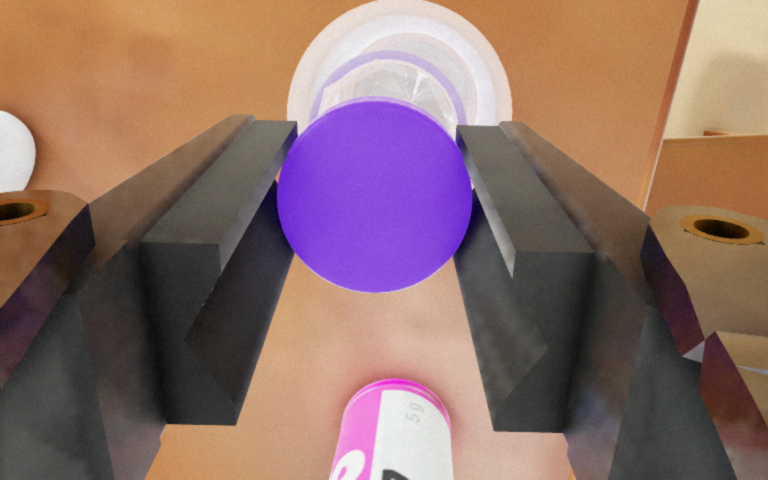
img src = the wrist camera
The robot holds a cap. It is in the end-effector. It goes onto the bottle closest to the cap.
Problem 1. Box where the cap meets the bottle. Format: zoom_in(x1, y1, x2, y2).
zoom_in(230, 0, 700, 470)
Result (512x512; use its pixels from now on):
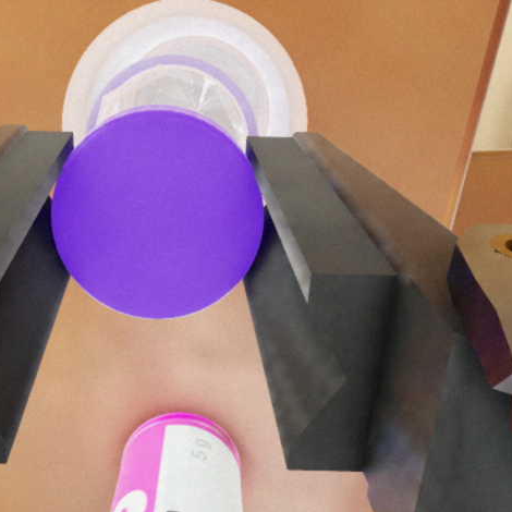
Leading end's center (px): (158, 206)
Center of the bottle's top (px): (168, 149)
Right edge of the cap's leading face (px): (258, 206)
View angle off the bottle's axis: 6°
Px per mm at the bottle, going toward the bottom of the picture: 6.1
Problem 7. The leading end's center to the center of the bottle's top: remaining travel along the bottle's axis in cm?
Hard to tell from nearly end-on: about 0.00 to 1.10 cm. A side view would help.
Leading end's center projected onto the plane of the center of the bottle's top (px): (160, 202)
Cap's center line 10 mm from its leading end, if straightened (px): (153, 218)
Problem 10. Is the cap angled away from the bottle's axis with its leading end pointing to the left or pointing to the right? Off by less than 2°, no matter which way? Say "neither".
Left
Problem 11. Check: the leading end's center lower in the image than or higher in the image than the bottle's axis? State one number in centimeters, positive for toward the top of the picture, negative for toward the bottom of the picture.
-0.89
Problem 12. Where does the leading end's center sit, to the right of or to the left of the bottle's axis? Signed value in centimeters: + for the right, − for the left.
-0.13
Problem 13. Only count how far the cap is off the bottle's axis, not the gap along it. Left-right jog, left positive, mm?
-1.3 mm
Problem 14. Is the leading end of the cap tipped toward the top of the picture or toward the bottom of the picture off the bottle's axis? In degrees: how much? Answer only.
0°
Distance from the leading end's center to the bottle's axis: 0.90 cm
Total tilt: 4°
